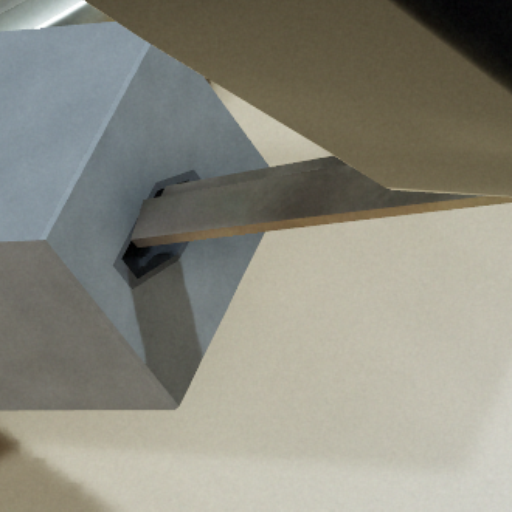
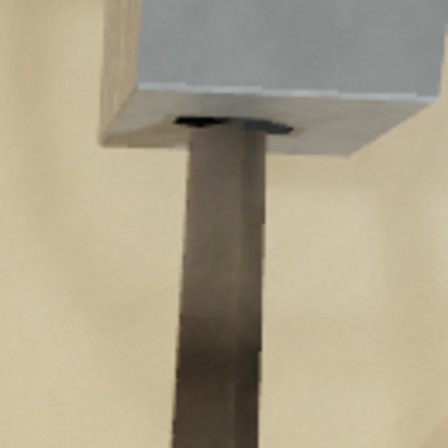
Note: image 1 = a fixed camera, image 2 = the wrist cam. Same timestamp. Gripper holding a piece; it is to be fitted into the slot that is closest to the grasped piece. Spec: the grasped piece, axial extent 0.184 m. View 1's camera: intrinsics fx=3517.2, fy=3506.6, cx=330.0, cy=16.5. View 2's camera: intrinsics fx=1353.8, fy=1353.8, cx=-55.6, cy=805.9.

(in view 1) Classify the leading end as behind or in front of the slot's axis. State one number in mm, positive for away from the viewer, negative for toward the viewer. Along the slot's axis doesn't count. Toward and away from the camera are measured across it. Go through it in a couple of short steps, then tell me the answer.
View 1: leading end at (145, 217), slot at (163, 229)
View 2: leading end at (228, 123), slot at (233, 125)
Let g be the gap along the axis, d the offset away from view 1's camera, and s the offset downward in view 1
s ≈ -1.4 mm
In view 1 it looks -1.9 mm out along the axis: 0.78 g + 0.63 d = -1.9
In view 2 it looks -0.3 mm out along the axis: 0.98 g + 0.18 d + 0.1 s = -0.3
Solving: g = 0.5 mm, d = -3.6 mm
Final answer: -3.6
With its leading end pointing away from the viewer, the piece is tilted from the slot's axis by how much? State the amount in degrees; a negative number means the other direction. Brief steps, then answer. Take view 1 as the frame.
If it were straight, the piece would be seen about 51° from end-on
It's seen about 48° from end-on
Its tail end leans 51 - 48 = 3° toward the viewer, so its leading end points away from the viewer
Final answer: 3
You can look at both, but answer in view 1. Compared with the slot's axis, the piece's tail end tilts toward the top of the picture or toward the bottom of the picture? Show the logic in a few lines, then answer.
Leading end at (145, 217)
30 mm back along its center line: (352, 184)
If it were straight, that would be at (364, 207)
The difference has a component of 23.4 px toward the top of the picture
At about 9.41 px/mm, that's 23.4 / 9.41 = 2.5 mm
Its tail end leans asin(2.5 / 30) = 5° that way, so its leading end points toward the bottom of the picture
Final answer: up
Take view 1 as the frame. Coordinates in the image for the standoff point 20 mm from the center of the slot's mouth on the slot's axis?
(306, 223)
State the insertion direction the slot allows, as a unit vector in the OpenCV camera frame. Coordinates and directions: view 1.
[-0.80, 0.07, 0.59]
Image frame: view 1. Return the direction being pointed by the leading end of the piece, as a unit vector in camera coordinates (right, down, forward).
[-0.76, 0.15, 0.63]
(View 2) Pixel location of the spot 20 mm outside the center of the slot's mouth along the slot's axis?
(219, 305)
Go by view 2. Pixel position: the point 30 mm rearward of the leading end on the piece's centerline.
(218, 391)
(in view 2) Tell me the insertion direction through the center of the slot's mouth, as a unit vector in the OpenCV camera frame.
[0.03, -0.97, -0.26]
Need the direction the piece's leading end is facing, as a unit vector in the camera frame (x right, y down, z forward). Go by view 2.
[0.00, -0.99, -0.16]
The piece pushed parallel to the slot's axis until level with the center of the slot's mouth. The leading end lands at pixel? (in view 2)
(228, 117)
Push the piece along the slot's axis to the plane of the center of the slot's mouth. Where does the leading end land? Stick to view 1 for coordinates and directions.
(142, 217)
